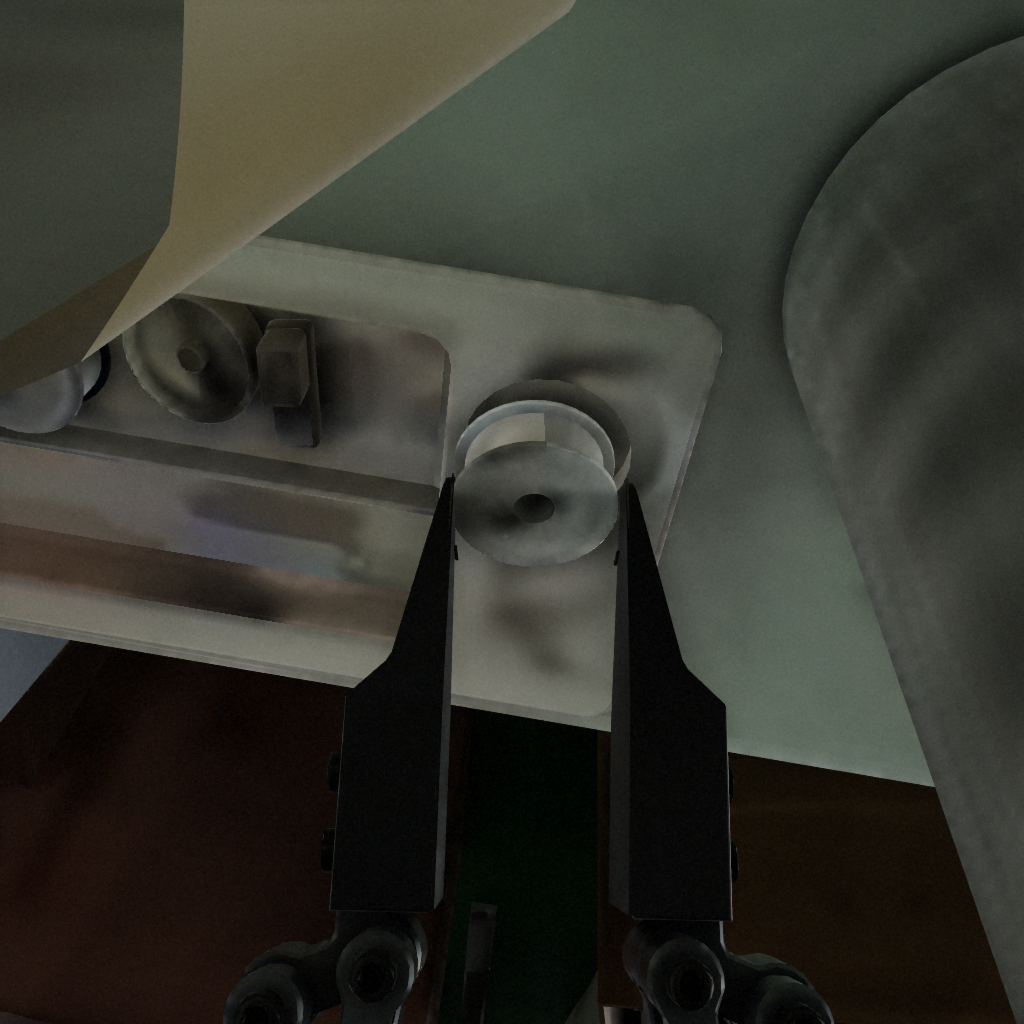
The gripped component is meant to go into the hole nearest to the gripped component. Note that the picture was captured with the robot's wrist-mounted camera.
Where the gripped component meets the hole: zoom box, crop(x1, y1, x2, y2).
crop(400, 280, 700, 580)
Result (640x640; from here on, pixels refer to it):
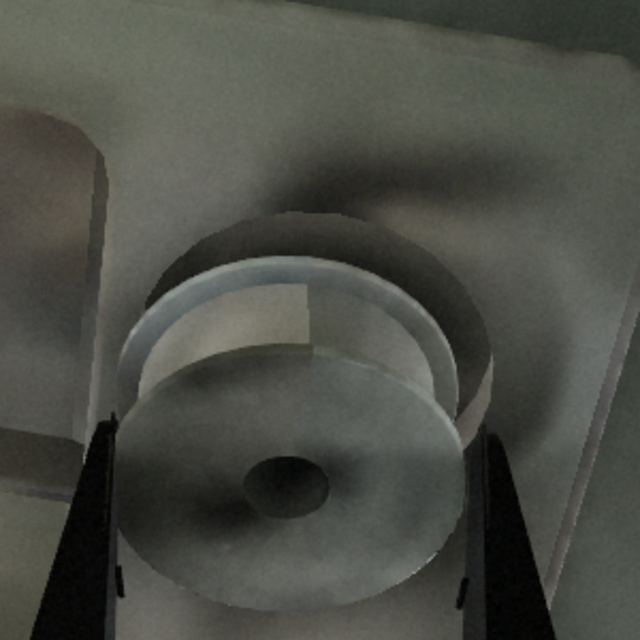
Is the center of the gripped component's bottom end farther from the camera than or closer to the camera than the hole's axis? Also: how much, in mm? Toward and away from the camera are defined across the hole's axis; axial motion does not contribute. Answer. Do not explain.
0.3 mm closer
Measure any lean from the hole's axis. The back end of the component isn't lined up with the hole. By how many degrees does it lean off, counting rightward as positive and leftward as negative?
+6.0°
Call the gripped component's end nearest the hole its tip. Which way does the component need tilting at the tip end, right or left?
Right
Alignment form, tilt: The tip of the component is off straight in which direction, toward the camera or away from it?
The tip is off straight by 5.9° toward the camera.
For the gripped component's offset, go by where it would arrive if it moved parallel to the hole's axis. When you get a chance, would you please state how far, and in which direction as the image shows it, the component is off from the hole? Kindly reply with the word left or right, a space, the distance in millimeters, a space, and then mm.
left 1.6 mm
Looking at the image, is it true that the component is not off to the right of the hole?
Yes
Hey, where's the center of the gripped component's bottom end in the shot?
[286, 391]
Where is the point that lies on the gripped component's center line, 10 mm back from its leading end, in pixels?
[286, 483]
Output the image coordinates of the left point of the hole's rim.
[131, 343]
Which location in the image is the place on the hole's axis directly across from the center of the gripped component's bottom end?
[307, 398]
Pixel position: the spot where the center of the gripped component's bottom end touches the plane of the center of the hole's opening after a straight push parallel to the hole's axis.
[290, 365]
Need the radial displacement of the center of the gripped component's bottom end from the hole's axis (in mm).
1.7
